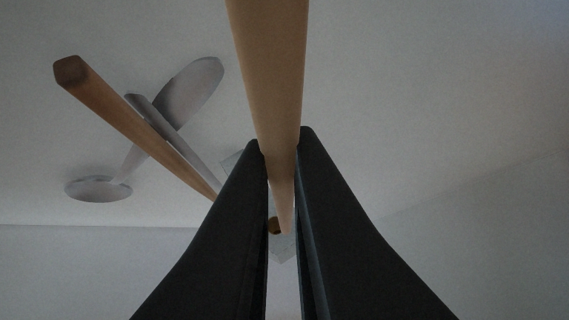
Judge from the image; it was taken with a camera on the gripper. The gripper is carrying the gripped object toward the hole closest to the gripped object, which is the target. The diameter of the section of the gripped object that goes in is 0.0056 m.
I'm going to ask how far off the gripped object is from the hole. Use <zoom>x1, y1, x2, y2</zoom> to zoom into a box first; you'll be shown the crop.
<zoom>240, 170, 340, 270</zoom>
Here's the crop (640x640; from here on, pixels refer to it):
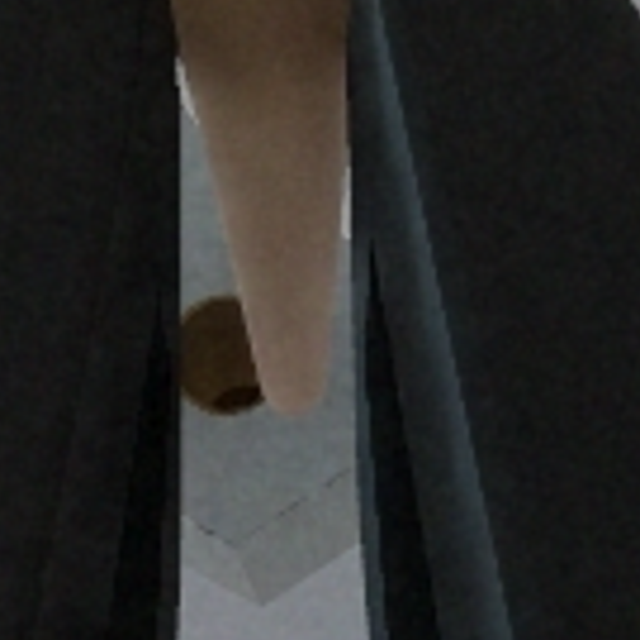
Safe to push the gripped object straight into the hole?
No. Shift the gripped object 5.4 mm to the left and 4.8 mm toward the top of the picture. Then slide it straight in.
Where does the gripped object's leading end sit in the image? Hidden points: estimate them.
[294, 384]
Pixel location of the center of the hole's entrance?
[227, 354]
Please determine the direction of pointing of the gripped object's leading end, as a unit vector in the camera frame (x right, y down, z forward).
[0.02, 0.35, 0.94]
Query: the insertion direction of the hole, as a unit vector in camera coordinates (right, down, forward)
[0.02, 0.35, 0.94]
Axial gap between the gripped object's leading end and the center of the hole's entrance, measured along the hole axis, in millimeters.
Unclear when looking along the axis: about 11 to 29 mm. A side view would settle it.
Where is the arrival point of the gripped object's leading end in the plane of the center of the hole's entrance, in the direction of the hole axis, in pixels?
[298, 418]
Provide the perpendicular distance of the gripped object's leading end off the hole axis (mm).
7.2 mm
